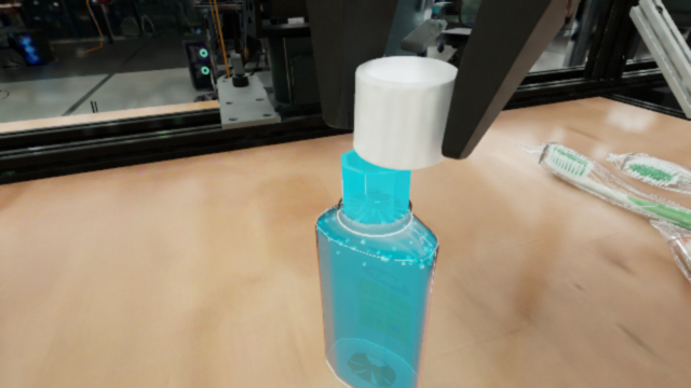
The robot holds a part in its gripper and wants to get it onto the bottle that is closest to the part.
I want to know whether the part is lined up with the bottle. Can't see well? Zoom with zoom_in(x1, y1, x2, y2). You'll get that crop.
zoom_in(290, 20, 510, 240)
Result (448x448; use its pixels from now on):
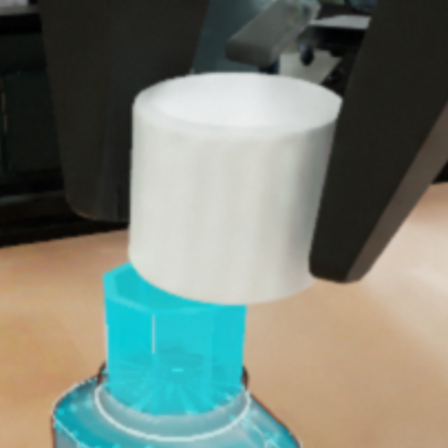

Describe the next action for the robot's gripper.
Swing the part's back end 5.0 deg to the far side, pivoting on its bottom. Move the part 6.2 mm left. Then slide it straight on.
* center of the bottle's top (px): x=173, y=282
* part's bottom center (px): x=226, y=255
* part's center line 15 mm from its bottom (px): x=236, y=129
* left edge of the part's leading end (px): x=128, y=251
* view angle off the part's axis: 62.6 deg
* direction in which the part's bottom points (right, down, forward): [0.02, 0.82, 0.58]
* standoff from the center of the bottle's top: 3.7 mm
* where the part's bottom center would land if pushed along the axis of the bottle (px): x=224, y=283
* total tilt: 5.1 deg
